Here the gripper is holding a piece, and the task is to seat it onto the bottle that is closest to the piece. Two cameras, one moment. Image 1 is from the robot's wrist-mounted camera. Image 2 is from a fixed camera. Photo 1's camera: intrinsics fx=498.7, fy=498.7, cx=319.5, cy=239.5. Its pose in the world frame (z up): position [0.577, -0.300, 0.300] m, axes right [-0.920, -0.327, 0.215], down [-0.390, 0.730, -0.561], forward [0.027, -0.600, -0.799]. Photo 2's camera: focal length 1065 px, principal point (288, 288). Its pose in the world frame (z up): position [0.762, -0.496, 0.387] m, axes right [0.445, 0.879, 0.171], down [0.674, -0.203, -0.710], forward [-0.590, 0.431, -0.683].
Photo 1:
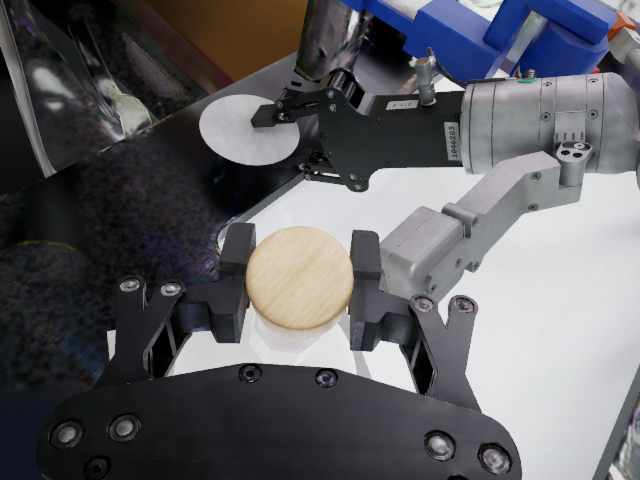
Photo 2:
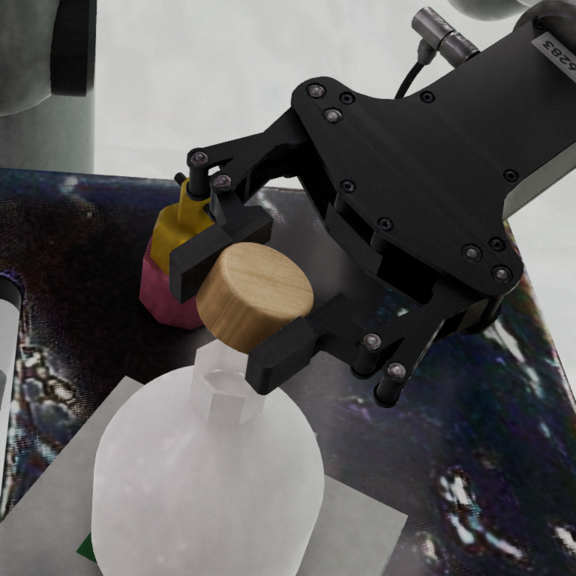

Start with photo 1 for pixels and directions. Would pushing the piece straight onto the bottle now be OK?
No. Swing the piece's top 5.9° right and 16.7° away from the camera, pivoting on its leading end. Then guide it straight on.
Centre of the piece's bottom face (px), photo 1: (300, 290)
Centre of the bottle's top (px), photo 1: (288, 320)
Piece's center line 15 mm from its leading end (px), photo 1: (299, 276)
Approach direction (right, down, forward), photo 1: [-0.21, 0.56, 0.80]
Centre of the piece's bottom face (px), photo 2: (242, 317)
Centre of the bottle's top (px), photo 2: (232, 366)
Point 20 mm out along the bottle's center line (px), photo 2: (241, 320)
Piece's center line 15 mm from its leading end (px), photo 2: (266, 282)
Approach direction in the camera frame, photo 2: [-0.17, 0.71, 0.68]
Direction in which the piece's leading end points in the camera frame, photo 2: [-0.46, 0.68, 0.58]
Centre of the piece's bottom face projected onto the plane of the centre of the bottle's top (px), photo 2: (232, 366)
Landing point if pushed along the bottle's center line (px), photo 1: (288, 320)
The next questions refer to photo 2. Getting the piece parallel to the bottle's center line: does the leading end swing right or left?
Right
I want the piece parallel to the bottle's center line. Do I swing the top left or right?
Left
